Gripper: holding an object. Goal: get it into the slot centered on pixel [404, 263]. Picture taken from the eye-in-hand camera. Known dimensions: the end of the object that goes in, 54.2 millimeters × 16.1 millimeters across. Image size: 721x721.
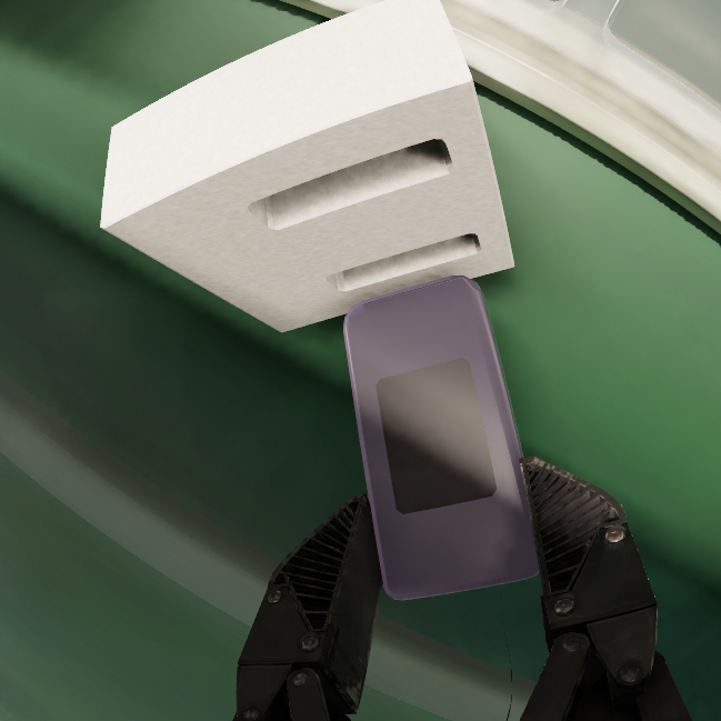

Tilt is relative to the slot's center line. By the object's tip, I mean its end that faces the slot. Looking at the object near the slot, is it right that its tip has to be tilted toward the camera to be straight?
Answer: Yes
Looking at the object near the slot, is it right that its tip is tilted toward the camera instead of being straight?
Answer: No
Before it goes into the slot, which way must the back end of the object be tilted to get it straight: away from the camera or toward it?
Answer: The back end must be tilted 4° away from the camera.
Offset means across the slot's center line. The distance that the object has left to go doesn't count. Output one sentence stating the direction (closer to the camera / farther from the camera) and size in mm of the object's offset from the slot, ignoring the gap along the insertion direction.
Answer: The object is 20 mm farther from the camera.
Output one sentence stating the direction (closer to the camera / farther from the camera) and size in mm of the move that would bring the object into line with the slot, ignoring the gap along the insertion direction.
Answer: Move it 20 mm closer to the camera.
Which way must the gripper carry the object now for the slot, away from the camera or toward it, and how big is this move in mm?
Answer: Toward the camera, 20 mm.
